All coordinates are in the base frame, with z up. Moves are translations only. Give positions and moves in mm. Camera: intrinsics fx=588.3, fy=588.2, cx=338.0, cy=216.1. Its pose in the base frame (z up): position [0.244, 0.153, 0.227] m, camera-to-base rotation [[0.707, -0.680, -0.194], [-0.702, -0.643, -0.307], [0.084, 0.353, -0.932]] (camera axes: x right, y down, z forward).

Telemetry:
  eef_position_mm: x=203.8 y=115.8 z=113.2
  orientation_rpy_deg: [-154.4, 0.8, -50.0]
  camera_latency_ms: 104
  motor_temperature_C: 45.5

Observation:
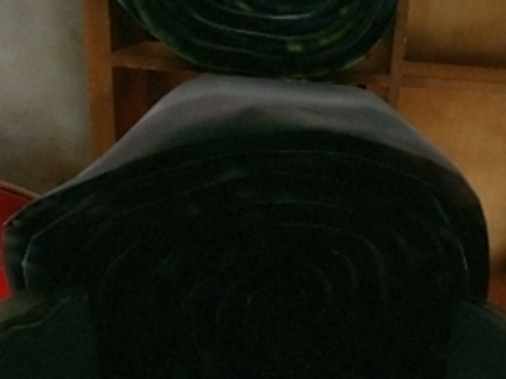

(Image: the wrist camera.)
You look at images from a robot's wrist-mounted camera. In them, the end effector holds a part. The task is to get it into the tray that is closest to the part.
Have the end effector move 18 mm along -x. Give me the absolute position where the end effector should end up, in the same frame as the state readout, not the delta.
x=185.8 y=115.8 z=113.2
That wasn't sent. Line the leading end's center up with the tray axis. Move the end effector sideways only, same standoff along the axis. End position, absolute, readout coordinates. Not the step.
x=197.6 y=121.1 z=113.2
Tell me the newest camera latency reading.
104 ms
